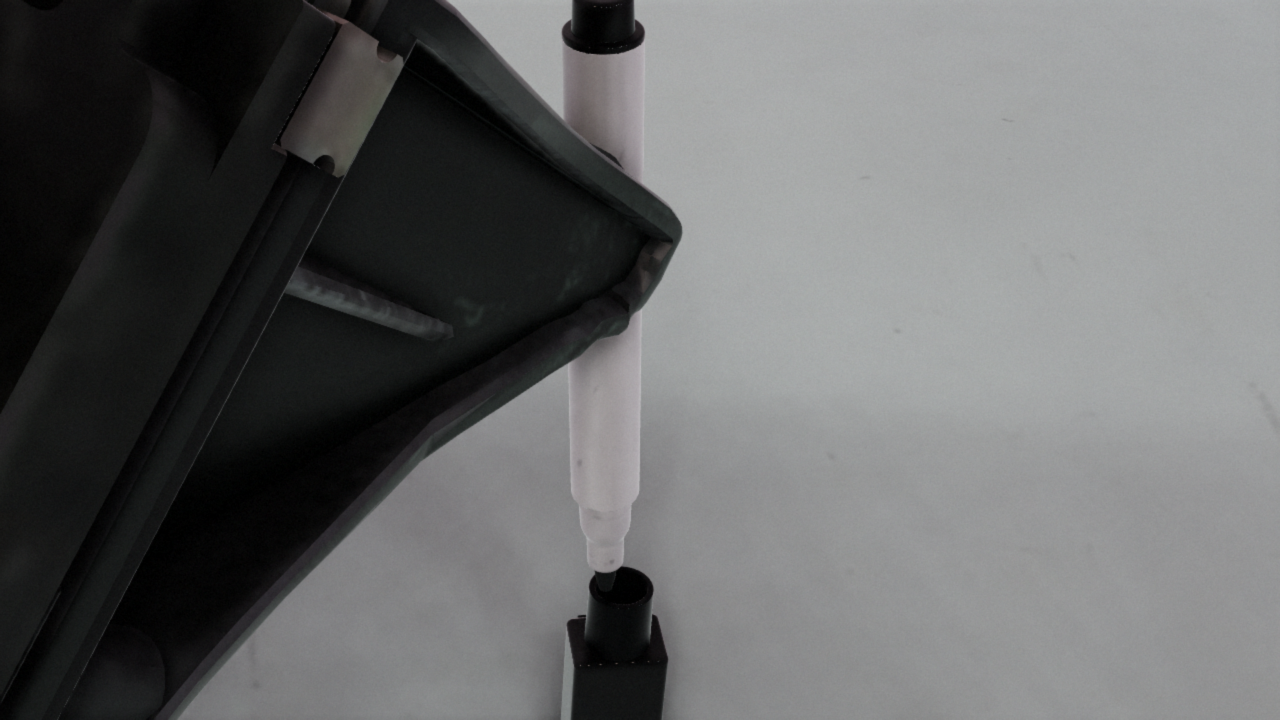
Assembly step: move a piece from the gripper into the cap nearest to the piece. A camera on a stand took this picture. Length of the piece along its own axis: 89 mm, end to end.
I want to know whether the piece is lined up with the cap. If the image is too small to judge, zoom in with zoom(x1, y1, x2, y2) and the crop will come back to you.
zoom(460, 410, 720, 670)
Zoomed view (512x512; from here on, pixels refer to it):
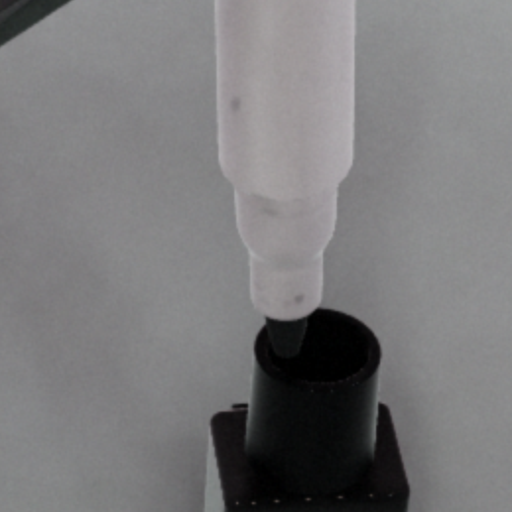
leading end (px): (286, 351)
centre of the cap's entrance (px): (317, 348)
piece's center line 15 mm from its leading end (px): (286, 192)
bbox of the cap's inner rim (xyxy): [267, 314, 368, 382]
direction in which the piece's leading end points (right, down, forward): [-0.01, 0.81, 0.59]
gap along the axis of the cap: 1 mm
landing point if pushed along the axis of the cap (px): (285, 363)
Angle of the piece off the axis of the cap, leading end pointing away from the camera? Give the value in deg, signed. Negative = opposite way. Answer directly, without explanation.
4
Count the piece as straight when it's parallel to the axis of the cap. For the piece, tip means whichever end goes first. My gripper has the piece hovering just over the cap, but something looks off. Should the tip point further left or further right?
Further left.
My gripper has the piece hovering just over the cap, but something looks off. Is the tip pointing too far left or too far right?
Too far right.
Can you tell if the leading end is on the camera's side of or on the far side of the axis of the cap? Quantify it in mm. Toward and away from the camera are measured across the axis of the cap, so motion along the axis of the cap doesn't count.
2 mm to the camera's side
